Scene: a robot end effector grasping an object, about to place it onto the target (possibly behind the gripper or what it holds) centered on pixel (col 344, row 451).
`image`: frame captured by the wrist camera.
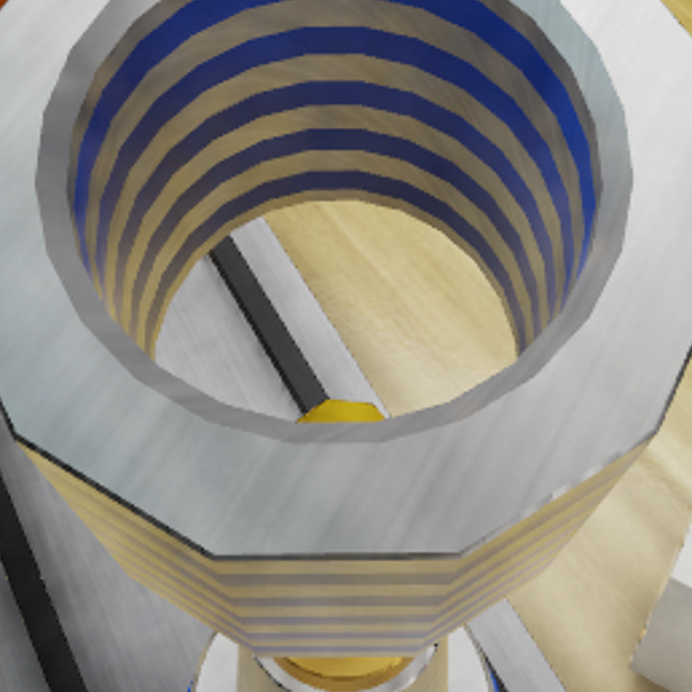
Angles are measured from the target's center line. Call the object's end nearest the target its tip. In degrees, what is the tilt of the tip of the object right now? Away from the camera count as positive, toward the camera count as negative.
+13°

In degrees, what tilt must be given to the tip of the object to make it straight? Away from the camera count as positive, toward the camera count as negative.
-13°

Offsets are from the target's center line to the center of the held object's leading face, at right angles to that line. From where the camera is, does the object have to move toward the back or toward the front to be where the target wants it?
back

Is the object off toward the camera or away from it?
toward
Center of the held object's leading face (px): (335, 372)
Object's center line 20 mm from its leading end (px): (335, 291)
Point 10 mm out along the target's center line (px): (344, 400)
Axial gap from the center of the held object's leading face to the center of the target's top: 18.4 mm
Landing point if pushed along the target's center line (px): (335, 469)
